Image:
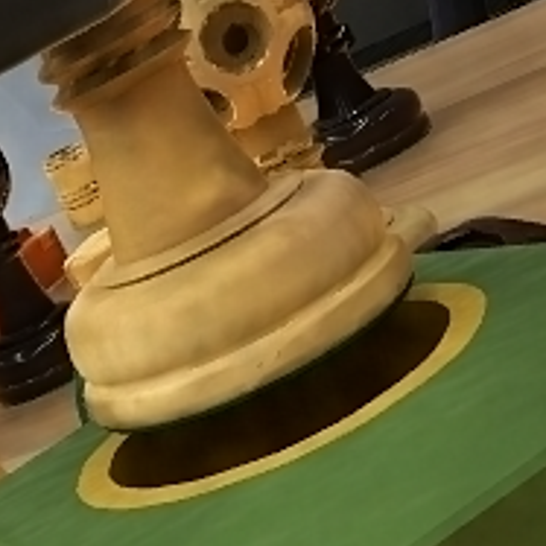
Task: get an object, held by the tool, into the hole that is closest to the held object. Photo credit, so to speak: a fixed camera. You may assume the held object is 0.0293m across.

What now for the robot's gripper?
Move the object 4 mm closer to the camera. Then guide it straight in.
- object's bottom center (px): (254, 348)
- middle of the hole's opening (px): (274, 391)
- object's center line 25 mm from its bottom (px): (119, 77)
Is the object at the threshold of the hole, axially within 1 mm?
no
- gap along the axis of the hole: 3 mm
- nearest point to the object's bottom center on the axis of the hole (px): (258, 358)
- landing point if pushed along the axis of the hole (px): (269, 379)
